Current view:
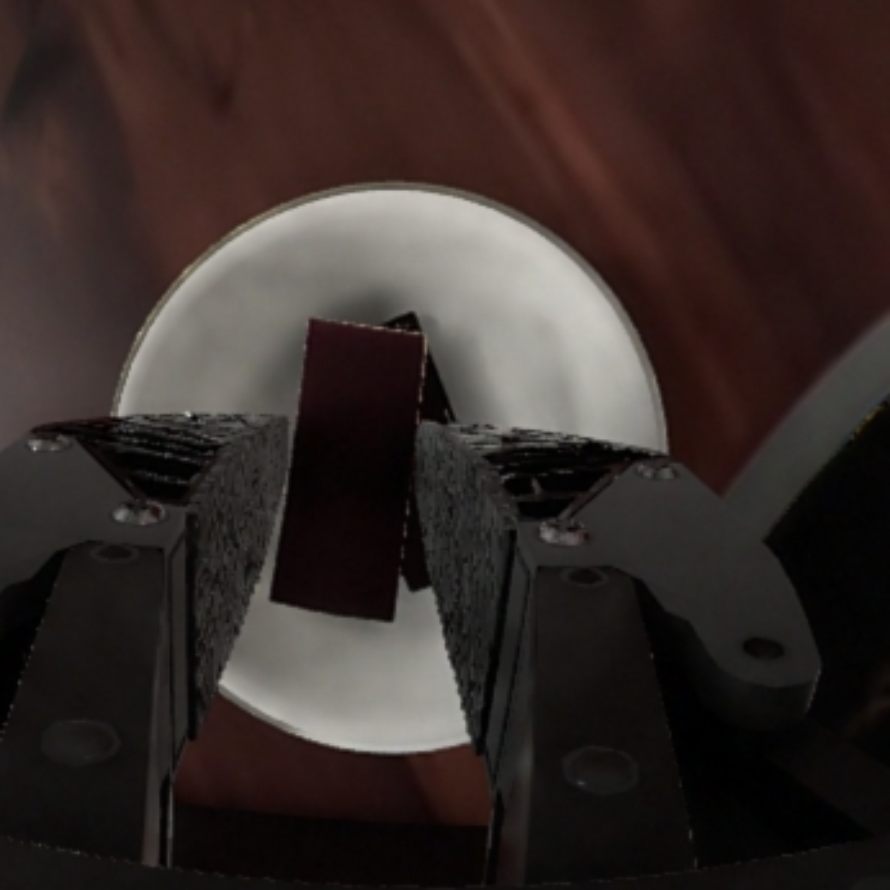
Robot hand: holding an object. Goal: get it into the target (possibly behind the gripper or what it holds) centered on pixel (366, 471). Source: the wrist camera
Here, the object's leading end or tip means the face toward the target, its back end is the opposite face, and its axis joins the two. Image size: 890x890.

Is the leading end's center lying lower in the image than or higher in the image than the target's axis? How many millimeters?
1 mm higher

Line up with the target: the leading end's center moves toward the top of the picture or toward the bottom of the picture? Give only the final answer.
down

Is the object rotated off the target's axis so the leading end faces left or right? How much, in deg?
14° left

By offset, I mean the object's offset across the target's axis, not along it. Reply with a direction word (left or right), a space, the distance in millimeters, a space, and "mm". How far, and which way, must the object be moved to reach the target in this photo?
right 1 mm

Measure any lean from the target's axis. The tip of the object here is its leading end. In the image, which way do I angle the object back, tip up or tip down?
Tip up

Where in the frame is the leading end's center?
(350, 469)

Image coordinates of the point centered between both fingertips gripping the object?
(352, 448)

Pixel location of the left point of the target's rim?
(124, 465)

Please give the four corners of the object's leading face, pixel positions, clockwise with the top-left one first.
(308, 320), (428, 334), (393, 622), (268, 605)

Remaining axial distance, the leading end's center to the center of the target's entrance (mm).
Can't tell exactly from nearly end-on: roughly 0 to 11 mm. A side view would settle it.

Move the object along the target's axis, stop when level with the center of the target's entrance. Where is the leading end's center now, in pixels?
(361, 466)
